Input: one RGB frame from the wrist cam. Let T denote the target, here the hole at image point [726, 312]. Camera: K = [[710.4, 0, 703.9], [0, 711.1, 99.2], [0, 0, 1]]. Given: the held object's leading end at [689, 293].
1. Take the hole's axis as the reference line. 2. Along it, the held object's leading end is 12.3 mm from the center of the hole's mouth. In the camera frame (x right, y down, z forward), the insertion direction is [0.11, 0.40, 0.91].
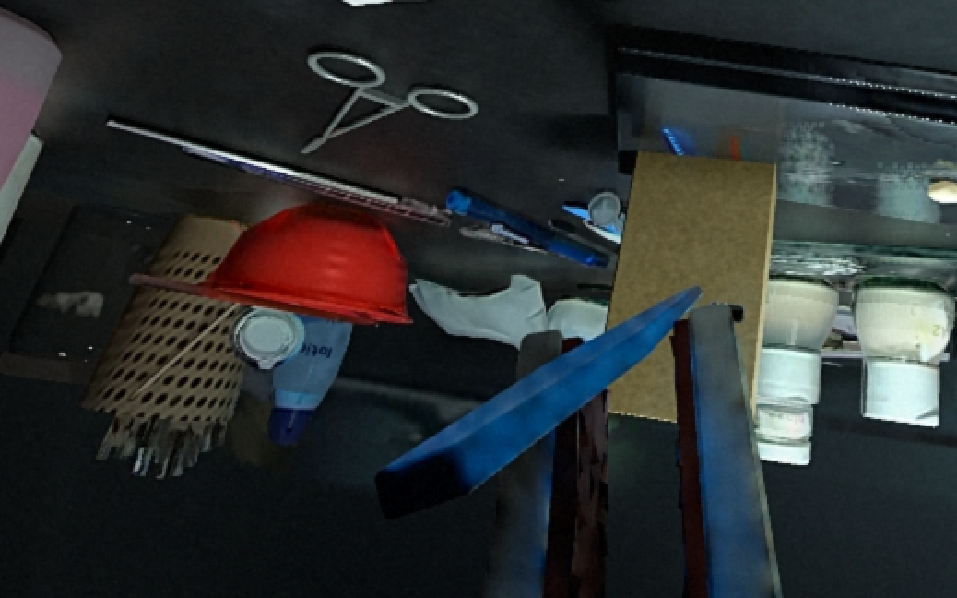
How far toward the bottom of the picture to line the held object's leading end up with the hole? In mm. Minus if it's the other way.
2.9
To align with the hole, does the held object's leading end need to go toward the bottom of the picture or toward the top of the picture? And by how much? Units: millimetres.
2.9 mm down
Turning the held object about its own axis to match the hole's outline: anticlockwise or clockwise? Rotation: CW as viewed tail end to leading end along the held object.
clockwise
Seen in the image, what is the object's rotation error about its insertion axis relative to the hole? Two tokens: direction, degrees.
anticlockwise 27.4
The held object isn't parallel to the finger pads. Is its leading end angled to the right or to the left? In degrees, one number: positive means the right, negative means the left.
0.4
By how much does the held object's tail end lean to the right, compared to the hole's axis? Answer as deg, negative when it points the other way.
1.3
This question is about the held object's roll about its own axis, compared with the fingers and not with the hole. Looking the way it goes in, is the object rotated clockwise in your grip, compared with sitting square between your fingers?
No
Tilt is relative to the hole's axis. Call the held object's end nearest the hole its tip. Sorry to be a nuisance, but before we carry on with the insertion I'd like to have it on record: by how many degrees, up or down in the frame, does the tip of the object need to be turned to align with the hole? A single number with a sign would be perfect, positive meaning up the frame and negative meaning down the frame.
-12.1°
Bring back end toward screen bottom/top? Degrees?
Toward screen top, 12.1°
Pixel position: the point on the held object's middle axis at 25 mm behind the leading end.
[677, 302]
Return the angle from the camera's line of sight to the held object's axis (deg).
7.1
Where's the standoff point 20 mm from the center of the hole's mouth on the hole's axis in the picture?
[719, 301]
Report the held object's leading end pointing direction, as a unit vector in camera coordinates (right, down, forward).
[0.08, 0.20, 0.98]
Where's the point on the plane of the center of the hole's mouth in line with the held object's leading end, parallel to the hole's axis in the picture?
[695, 301]
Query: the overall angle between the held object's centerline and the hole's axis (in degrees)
12.2
